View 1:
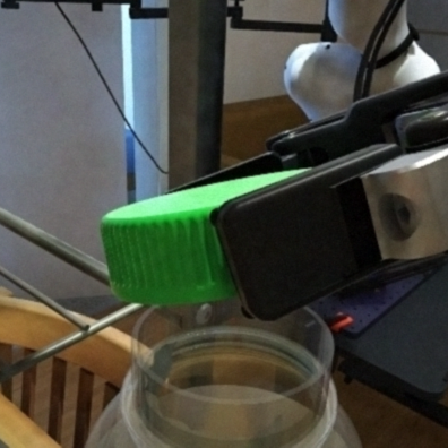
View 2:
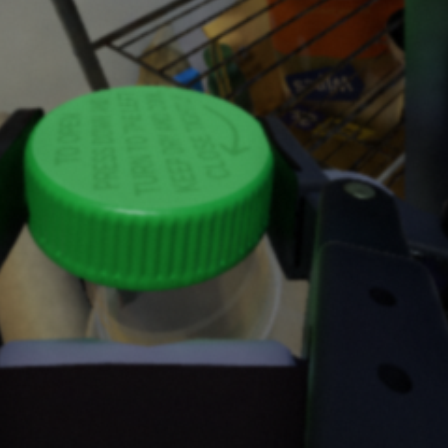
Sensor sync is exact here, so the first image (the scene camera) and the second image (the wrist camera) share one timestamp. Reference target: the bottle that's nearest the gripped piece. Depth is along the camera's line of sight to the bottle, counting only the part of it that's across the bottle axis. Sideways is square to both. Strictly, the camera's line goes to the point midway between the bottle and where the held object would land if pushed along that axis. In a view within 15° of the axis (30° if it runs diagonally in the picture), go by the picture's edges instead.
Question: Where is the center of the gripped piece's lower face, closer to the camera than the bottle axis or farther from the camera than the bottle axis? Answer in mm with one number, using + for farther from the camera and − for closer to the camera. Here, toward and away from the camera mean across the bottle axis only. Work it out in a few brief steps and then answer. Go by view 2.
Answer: View 2: leading end at (150, 190), bottle at (171, 240)
View 1: leading end at (240, 260), bottle at (234, 333)
Let g be the gap along the axis, d the offset away from view 2's camera, and s the offset to the right in view 2
s ≈ 0.0 mm
In view 2 it looks 12.6 mm out along the axis: 0.64 g + 0.77 d = 12.6
In view 1 it looks 17.0 mm out along the axis: 0.82 g - 0.34 d + 0.46 s = 17.0
Solving: g = 20.5 mm, d = -0.6 mm
Answer: -0.6

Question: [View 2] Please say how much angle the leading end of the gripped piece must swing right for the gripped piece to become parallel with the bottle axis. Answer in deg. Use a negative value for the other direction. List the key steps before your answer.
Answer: Leading end at (150, 190)
10 mm back along its center line: (152, 156)
If it were straight, that would be at (139, 161)
The difference has a component of 14.3 px right
At about 4.19 px/mm, that's 14.3 / 4.19 = 3.4 mm
Its tail end leans asin(3.4 / 10) = 20° that way, so its leading end points left
Answer: 20

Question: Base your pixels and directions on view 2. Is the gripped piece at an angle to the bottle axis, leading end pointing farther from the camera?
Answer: no
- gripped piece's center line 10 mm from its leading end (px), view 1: (231, 219)
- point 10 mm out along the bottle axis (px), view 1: (236, 299)
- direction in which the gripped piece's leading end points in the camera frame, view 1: [0.19, 0.97, 0.16]
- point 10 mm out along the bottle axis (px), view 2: (161, 216)
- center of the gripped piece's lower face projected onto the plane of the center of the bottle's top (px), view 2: (171, 242)
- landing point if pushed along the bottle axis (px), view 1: (235, 333)
